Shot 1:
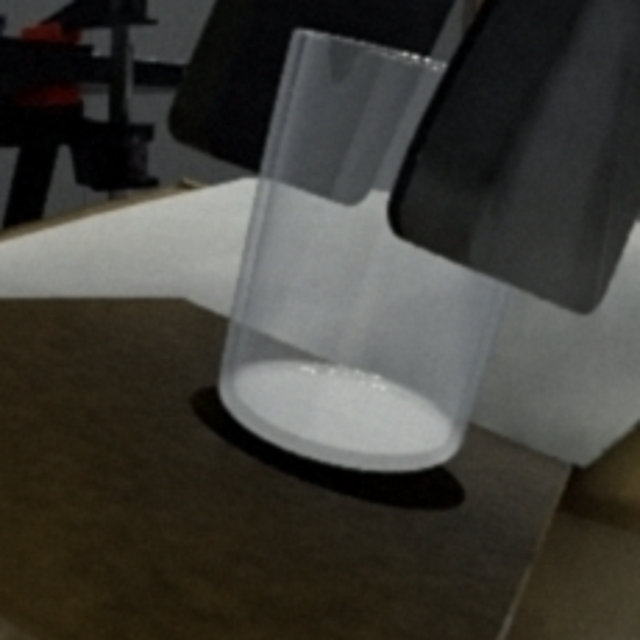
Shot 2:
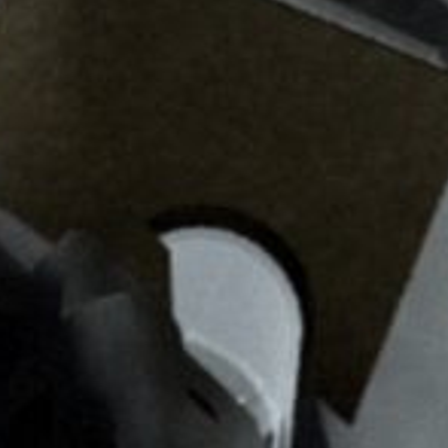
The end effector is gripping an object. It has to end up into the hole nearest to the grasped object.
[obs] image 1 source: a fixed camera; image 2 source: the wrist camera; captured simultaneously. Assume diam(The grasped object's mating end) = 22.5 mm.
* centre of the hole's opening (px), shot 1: [329, 443]
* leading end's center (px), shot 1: [339, 416]
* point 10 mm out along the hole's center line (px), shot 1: [368, 337]
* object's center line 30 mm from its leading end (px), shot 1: [429, 77]
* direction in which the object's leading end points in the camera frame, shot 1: [-0.28, 0.91, 0.31]
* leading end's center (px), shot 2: [204, 320]
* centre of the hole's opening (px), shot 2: [203, 318]
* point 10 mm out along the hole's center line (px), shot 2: [203, 341]
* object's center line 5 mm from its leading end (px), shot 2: [198, 337]
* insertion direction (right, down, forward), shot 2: [0.00, 0.08, 1.00]
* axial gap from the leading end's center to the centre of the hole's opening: 0.2 cm
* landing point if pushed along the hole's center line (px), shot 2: [204, 315]
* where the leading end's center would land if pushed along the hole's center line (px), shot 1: [330, 442]
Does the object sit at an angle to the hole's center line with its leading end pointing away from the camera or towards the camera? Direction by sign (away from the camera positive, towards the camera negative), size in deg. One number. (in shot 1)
8
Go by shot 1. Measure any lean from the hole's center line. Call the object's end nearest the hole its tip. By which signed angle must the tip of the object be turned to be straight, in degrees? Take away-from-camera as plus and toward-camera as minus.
-8°
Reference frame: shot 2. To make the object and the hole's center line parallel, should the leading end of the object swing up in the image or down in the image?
down
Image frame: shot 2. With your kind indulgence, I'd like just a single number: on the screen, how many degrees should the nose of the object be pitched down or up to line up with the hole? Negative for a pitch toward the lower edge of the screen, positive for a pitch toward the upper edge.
-7°
